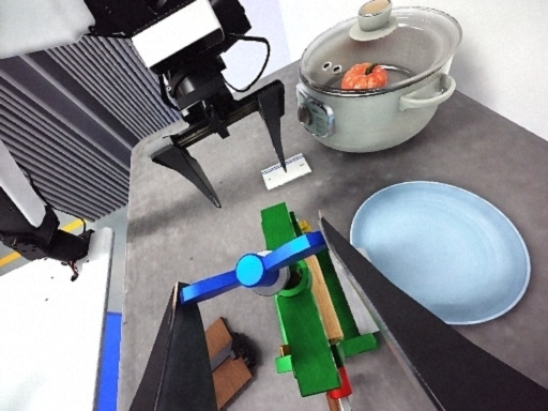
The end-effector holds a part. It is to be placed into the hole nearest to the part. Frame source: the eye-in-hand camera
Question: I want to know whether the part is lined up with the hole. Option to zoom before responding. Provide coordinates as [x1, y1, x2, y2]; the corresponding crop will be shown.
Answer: [210, 220, 320, 330]
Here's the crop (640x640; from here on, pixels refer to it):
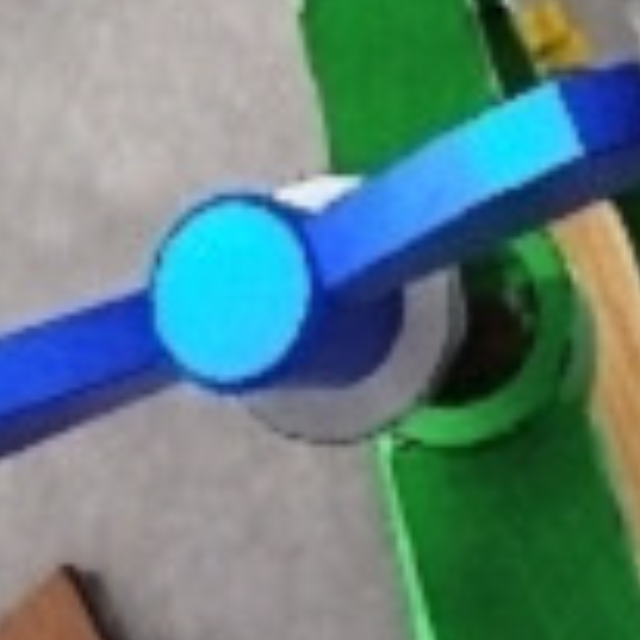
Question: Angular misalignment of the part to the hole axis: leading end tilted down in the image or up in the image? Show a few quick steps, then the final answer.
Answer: Leading end at (419, 317)
50 mm back along its center line: (242, 291)
If it were straight, that would be at (266, 175)
The difference has a component of 111.2 px down in the image
At about 12.39 px/mm, that's 111.2 / 12.39 = 9.0 mm
Its back end leans asin(9.0 / 50) = 10° that way, so its leading end points up in the image
Final answer: Up
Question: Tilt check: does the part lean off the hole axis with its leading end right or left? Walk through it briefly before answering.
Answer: Leading end at (419, 317)
50 mm back along its center line: (242, 291)
If it were straight, that would be at (266, 175)
The difference has a component of 22.3 px left
At about 11.67 px/mm, that's 22.3 / 11.67 = 1.9 mm
Its back end leans asin(1.9 / 50) = 2° that way, so its leading end points right
Final answer: Right
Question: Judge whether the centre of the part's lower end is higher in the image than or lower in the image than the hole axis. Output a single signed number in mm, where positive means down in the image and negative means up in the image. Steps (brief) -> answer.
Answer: Leading end at (419, 317), hole at (448, 312)
Gap along the axis ≈ 4.9 mm
Pushed straight in, it lands at (430, 326)
Its miss has a component of 13.0 px down in the image
Scale that way ≈ 8.76 px/mm
Offset = 13.0 / 8.76 = 1.5 mm
Final answer: 1.5
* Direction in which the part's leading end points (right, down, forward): [0.31, 0.32, 0.89]
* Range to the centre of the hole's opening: 15.6 cm
